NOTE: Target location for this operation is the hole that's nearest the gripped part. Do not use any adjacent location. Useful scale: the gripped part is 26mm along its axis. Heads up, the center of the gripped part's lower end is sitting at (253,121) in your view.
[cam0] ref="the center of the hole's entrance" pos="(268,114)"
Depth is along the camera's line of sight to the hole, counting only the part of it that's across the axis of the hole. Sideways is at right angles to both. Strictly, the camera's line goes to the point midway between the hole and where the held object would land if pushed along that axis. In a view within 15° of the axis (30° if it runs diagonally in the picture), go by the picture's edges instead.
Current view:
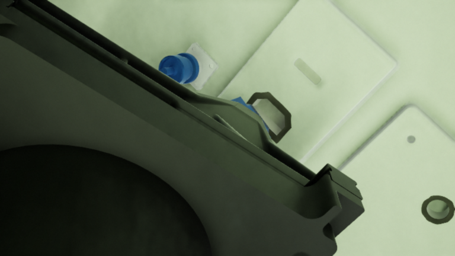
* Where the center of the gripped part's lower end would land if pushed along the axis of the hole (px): (265,115)
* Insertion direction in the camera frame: [0.39, -0.18, 0.90]
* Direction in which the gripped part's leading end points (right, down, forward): [0.39, -0.18, 0.90]
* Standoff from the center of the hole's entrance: 15.9 mm
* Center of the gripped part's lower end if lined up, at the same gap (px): (257,120)
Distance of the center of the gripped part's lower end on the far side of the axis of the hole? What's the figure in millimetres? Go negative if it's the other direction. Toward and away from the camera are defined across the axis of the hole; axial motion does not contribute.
1.8
